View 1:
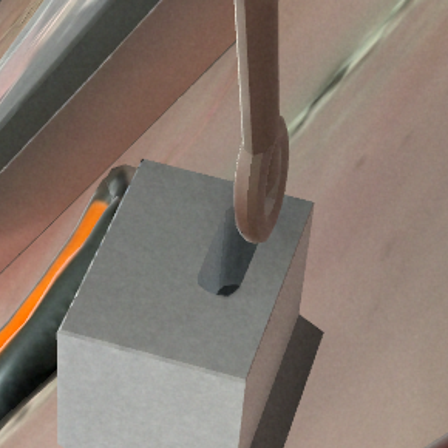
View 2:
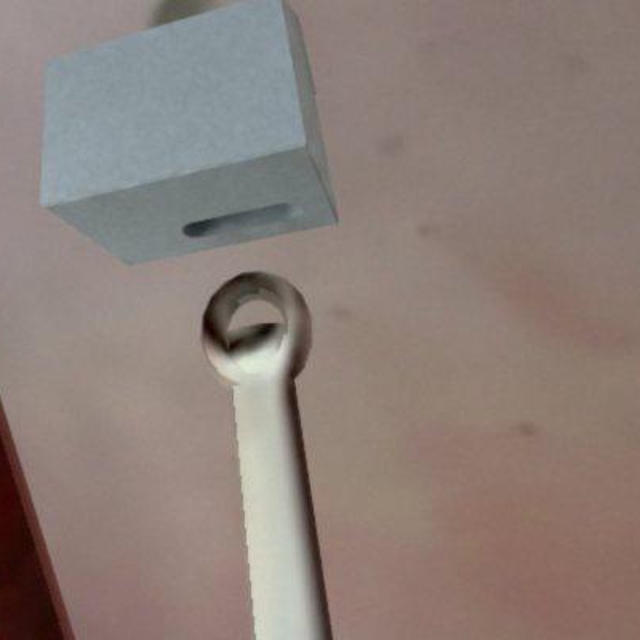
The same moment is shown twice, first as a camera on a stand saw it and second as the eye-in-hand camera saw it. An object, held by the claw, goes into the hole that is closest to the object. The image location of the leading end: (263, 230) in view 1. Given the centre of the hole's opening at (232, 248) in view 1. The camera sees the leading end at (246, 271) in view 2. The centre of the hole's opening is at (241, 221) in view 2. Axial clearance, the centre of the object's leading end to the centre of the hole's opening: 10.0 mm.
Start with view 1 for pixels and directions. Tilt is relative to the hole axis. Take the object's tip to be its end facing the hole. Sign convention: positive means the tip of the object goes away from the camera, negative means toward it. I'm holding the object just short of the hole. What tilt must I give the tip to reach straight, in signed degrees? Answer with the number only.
3
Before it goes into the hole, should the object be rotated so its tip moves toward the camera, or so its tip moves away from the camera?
It should be rotated so its tip moves away from the camera.
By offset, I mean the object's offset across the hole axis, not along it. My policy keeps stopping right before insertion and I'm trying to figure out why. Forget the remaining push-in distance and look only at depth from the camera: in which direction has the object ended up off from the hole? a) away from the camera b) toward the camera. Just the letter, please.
b
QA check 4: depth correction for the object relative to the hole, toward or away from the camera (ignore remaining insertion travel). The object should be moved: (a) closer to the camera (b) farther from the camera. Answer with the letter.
b
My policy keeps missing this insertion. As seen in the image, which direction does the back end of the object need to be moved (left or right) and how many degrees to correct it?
Right, 6 degrees
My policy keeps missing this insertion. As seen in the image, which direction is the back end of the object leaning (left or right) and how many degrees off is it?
Left, 6 degrees
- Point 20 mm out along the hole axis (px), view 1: (238, 185)
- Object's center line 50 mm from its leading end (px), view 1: (256, 46)
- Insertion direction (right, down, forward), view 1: [-0.06, 0.67, 0.74]
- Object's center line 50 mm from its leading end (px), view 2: (273, 500)
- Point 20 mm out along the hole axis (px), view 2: (250, 302)
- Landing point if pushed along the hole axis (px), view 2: (242, 232)
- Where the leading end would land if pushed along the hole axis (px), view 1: (260, 261)
